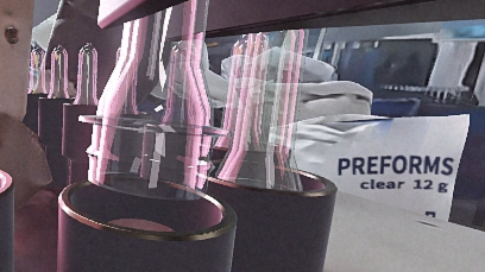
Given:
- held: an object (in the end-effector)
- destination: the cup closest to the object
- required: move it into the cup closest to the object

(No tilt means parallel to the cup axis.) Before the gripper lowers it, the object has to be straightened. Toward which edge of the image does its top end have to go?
Left
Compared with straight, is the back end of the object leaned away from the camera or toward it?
Away from the camera
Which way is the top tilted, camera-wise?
Away from the camera.
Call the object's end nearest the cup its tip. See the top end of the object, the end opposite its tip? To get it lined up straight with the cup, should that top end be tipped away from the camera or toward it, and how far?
Toward the camera, 5 degrees.
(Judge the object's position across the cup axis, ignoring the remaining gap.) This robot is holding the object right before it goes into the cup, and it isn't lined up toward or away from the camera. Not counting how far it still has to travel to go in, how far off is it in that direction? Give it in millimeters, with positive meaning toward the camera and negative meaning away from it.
+3.1 mm
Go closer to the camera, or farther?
Farther.
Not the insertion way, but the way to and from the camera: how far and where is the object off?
3.1 mm too close to the camera
